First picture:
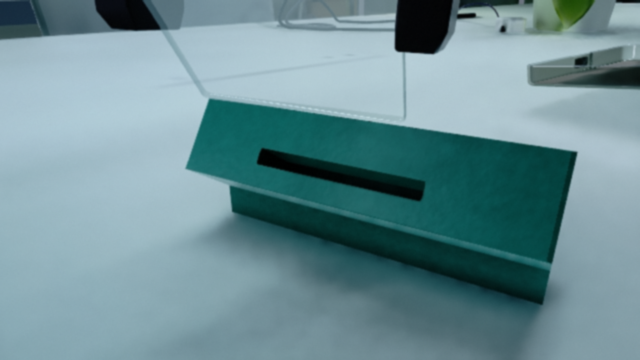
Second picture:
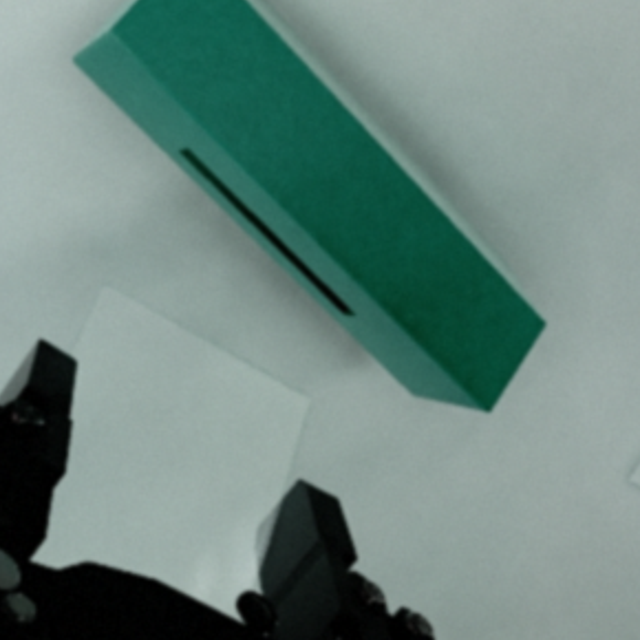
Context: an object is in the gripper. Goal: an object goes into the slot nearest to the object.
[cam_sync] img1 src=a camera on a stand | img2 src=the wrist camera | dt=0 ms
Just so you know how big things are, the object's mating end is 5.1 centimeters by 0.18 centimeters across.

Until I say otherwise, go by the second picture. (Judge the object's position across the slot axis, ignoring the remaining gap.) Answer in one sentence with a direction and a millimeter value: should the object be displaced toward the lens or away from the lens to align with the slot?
It should be displaced 8 mm away from the lens.
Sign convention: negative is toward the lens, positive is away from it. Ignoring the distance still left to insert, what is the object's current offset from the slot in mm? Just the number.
-8
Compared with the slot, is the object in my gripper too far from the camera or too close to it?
It's too close to the camera.
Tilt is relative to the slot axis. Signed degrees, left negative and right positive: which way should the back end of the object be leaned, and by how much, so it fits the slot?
-15°
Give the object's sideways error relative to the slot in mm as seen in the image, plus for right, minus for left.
+4 mm
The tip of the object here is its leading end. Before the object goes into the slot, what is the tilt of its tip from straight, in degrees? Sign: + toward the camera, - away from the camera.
-13°
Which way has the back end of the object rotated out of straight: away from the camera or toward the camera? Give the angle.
Toward the camera, 13°
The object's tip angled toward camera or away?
away
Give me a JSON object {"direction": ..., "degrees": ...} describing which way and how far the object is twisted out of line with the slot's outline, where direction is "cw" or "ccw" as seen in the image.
{"direction": "ccw", "degrees": 7}
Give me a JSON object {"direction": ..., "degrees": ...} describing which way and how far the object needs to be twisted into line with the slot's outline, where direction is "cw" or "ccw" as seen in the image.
{"direction": "cw", "degrees": 7}
